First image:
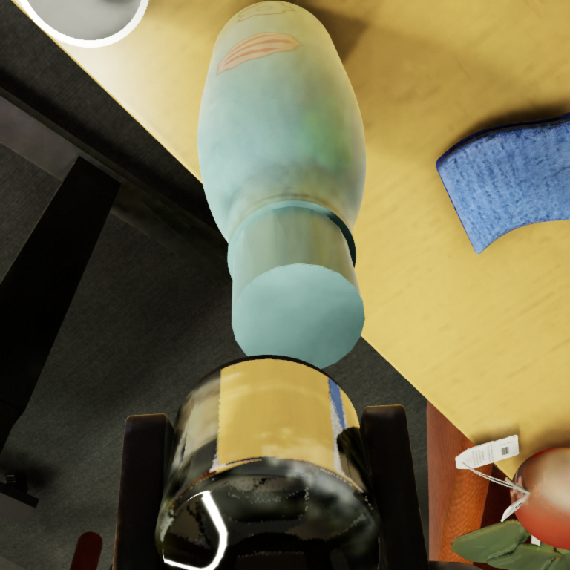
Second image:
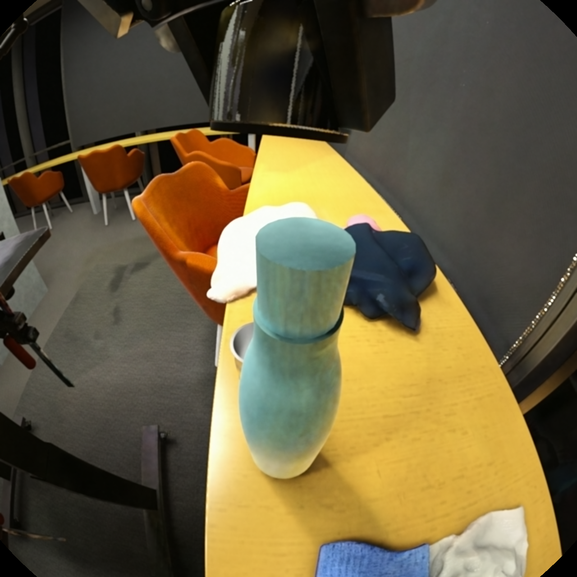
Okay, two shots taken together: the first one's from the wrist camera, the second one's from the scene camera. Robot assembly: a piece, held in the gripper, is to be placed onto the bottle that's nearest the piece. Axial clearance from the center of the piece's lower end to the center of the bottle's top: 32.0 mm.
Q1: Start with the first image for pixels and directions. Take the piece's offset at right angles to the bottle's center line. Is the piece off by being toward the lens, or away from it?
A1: Away from the lens, 4 mm.
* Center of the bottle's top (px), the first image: x=298, y=322
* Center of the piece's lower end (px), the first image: x=266, y=431
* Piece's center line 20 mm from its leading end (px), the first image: x=269, y=500
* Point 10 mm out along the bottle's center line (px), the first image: x=301, y=346
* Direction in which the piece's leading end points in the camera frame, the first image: [-0.06, -0.42, 0.90]
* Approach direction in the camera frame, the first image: [-0.04, -0.52, 0.85]
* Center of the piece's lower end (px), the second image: x=278, y=133
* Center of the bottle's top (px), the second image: x=306, y=238
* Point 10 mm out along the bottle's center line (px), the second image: x=308, y=209
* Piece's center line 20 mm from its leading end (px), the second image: x=288, y=63
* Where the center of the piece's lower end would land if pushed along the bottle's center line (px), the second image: x=276, y=235
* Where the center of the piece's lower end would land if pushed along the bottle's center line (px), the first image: x=264, y=338

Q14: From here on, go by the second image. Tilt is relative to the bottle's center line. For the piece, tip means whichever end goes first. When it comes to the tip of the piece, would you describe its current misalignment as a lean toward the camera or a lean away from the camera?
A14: Toward

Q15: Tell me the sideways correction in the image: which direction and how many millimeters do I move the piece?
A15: Right, 10 mm
